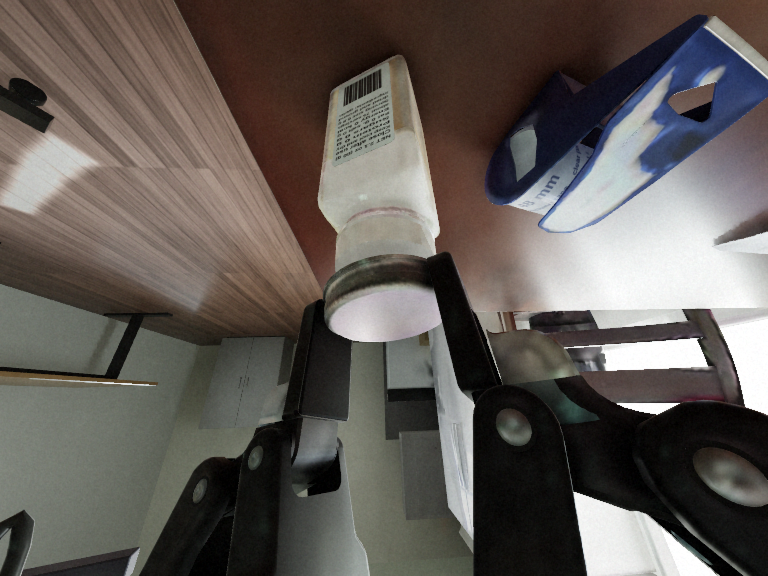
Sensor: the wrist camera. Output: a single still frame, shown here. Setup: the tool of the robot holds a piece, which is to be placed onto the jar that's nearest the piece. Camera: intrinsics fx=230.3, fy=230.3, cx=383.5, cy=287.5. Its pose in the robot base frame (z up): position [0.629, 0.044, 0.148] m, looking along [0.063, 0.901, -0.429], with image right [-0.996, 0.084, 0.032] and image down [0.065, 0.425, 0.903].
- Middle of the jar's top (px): (385, 270)
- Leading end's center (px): (386, 293)
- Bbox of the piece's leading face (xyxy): [323, 253, 447, 319]
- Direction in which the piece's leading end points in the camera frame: [-0.10, -0.84, 0.53]
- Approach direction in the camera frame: [-0.03, -0.90, 0.43]
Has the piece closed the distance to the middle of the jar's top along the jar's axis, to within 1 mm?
No
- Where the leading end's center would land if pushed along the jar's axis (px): (385, 269)
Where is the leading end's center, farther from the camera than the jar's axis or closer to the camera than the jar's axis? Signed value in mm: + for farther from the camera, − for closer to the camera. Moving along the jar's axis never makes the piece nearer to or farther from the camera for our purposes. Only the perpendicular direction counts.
-0.3
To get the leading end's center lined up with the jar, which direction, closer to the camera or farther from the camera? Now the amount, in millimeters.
Farther, 0.3 mm
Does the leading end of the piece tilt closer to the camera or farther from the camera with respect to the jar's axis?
Farther
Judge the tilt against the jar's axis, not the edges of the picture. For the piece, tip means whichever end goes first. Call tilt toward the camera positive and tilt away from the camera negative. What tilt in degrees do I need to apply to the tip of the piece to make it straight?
+7°
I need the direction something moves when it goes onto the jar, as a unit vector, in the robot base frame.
[0.00, 0.00, -1.00]
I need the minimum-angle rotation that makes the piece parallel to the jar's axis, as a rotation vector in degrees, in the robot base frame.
[-6, 5, 0]
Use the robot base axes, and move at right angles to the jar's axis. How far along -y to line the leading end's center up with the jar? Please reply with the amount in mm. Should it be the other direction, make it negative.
-0.3
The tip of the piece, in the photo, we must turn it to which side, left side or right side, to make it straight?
right
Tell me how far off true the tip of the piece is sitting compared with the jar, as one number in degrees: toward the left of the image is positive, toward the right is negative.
4°
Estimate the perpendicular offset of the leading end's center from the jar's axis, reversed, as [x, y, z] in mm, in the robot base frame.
[-0.3, 0.3, 0.0]
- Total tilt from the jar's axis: 8 deg
